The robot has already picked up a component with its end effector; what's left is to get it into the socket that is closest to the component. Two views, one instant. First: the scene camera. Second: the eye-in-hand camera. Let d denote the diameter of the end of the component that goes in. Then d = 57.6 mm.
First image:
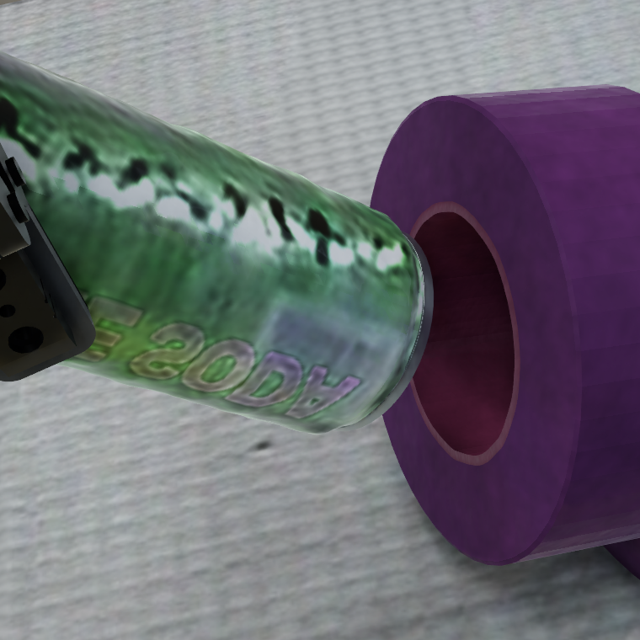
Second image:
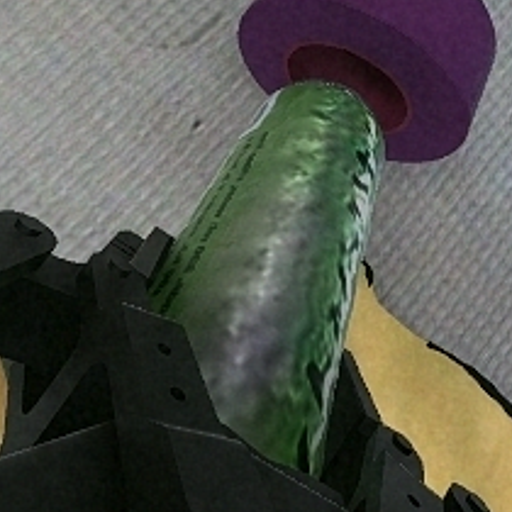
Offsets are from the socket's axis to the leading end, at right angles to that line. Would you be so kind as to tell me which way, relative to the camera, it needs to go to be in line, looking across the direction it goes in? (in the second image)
Away from the camera
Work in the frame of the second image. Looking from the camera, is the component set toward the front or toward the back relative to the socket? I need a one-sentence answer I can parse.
It is set toward the front.
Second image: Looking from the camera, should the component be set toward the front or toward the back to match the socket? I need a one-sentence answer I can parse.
It should be set toward the back.
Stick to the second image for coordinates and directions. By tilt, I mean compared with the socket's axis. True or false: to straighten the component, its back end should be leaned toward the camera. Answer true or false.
false
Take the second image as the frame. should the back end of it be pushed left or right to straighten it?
left
